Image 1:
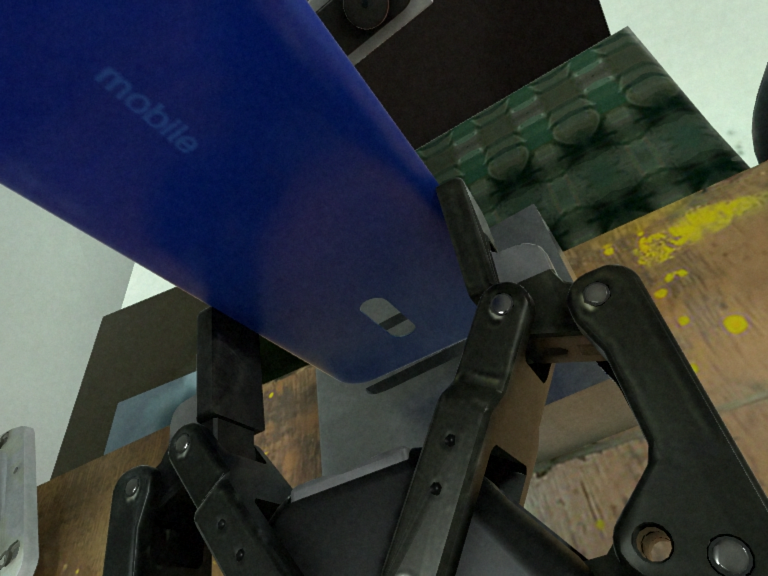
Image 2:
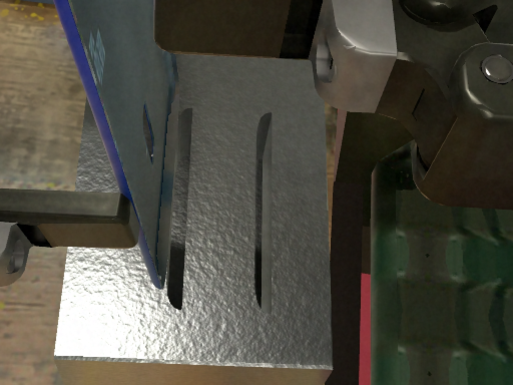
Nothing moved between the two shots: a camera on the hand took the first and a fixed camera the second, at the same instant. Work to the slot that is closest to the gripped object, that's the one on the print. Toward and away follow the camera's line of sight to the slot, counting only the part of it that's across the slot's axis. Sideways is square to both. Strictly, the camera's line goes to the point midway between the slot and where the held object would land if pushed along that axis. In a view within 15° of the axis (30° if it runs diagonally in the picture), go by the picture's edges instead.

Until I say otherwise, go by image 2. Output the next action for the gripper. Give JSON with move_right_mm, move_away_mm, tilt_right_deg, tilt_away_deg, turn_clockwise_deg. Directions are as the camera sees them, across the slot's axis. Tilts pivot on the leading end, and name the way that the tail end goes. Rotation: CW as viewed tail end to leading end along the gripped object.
{"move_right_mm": 4.4, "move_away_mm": 0.3, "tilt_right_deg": 6, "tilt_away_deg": 2, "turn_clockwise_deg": -1}
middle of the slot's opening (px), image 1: [445, 356]
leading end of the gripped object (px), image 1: [432, 350]
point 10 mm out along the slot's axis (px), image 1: [433, 345]
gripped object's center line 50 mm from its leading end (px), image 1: [365, 293]
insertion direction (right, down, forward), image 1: [0.55, 0.51, 0.66]
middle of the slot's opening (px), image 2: [179, 202]
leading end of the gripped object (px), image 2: [166, 185]
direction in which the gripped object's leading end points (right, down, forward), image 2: [0.00, 0.42, 0.91]
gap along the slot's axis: 13 mm
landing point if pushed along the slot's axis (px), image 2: [166, 202]
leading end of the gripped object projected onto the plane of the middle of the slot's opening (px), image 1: [448, 364]
